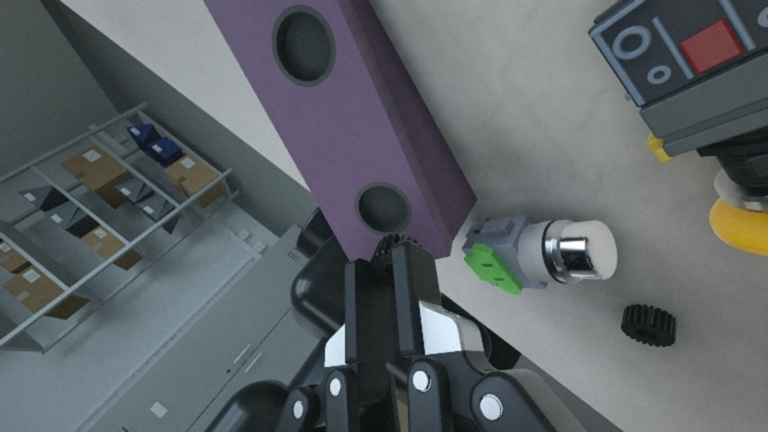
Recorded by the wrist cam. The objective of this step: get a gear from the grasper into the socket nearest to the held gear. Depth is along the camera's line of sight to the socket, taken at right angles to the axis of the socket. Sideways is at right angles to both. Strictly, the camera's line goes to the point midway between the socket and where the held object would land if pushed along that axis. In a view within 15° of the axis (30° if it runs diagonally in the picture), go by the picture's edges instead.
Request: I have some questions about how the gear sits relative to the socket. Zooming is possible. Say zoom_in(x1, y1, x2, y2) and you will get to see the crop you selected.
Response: zoom_in(340, 180, 490, 330)
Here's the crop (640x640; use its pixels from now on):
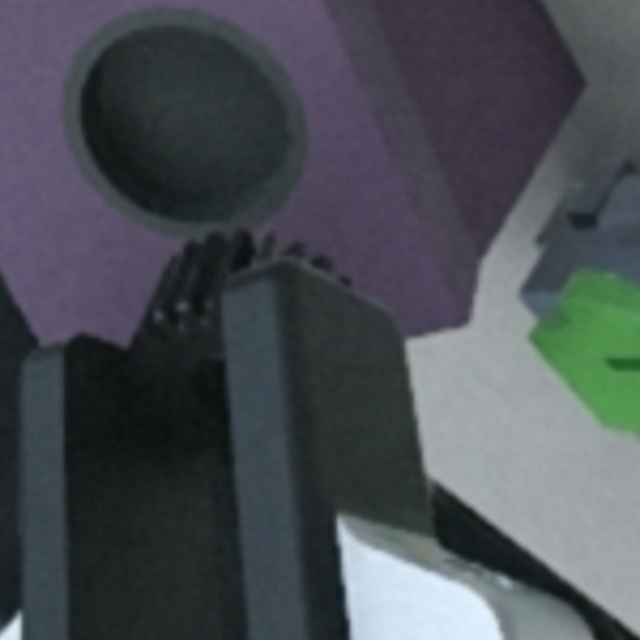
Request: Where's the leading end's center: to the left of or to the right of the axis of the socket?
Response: Right
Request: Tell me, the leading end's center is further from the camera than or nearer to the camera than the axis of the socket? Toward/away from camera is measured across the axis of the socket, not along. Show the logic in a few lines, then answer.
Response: Leading end at (260, 311), socket at (181, 128)
Gap along the axis ≈ 18.0 mm
Pushed straight in, it lands at (298, 224)
Its miss has a component of 28.4 px further from the camera
Scale that way ≈ 7.52 px/mm
Offset = 28.4 / 7.52 = 3.8 mm
So: Further
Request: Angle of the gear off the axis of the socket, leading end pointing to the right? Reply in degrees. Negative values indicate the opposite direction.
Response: -4
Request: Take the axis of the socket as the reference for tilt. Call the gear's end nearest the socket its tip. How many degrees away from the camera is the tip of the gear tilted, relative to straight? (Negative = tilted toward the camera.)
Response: -6°
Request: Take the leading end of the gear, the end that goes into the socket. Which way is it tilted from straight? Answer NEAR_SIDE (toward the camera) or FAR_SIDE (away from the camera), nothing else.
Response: NEAR_SIDE
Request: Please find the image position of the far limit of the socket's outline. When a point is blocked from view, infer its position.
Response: (141, 208)
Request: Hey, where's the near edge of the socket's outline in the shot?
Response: (226, 40)
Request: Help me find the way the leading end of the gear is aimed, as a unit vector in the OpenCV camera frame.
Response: [0.26, -0.55, 0.79]
